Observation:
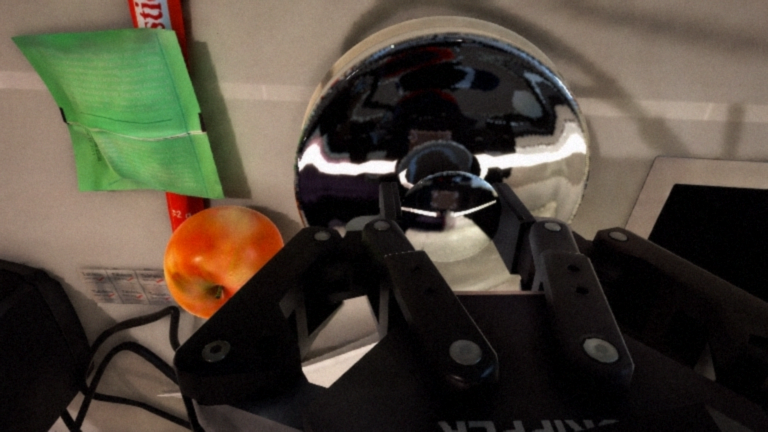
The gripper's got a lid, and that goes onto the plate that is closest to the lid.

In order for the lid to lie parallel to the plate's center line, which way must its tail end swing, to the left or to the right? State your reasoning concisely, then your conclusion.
Leading end at [436, 176]
30 mm back along its center line: [445, 207]
If it were straight, that would be at [437, 210]
The difference has a component of 8.2 px to the right
At about 2.46 px/mm, that's 8.2 / 2.46 = 3.3 mm
Its tail end leans asin(3.3 / 30) = 6° that way, so its leading end points to the left
Answer: left
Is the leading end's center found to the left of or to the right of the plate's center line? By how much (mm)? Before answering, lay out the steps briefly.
Leading end at [436, 176], plate at [437, 171]
Gap along the axis ≈ 28.4 mm
Pushed straight on, it lands at [435, 151]
Its miss has a component of 1.1 px to the left
Scale that way ≈ 1.86 px/mm
Offset = 1.1 / 1.86 = 0.6 mm
Answer: left, 0.6 mm
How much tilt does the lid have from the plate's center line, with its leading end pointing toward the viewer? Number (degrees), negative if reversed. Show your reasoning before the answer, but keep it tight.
If it were straight, the lid would be seen about 28° from end-on
It's seen about 26° from end-on
Its tail end leans 28 - 26 = 2° toward the viewer, so its leading end points away from the viewer
Answer: -2
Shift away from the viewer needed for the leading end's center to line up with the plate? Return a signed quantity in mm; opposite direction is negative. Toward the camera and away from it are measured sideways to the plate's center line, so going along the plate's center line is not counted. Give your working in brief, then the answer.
Leading end at [436, 176], plate at [437, 171]
Gap along the axis ≈ 28.4 mm
Pushed straight on, it lands at [435, 151]
Its miss has a component of 19.8 px toward the viewer
Scale that way ≈ 1.68 px/mm
Offset = 19.8 / 1.68 = 11.8 mm
Answer: 11.8
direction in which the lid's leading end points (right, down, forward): [-0.01, -0.51, 0.86]
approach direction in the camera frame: [0.09, -0.55, 0.83]
